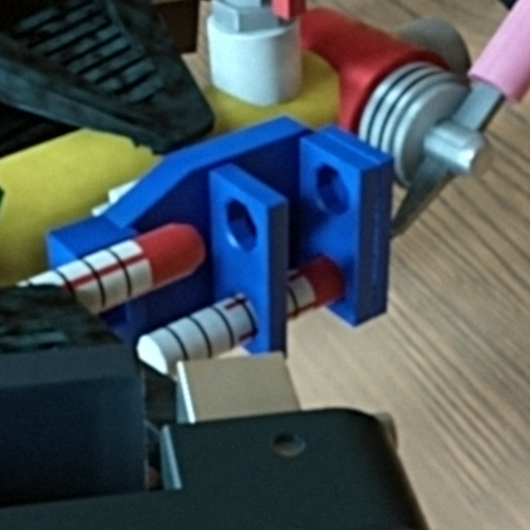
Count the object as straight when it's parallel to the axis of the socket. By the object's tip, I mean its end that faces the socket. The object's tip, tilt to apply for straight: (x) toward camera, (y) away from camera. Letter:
x

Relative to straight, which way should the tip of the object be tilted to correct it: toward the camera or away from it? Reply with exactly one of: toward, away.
toward

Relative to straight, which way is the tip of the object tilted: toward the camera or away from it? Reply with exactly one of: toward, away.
away

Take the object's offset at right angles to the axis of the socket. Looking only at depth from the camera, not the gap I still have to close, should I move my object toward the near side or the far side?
Toward the far side.
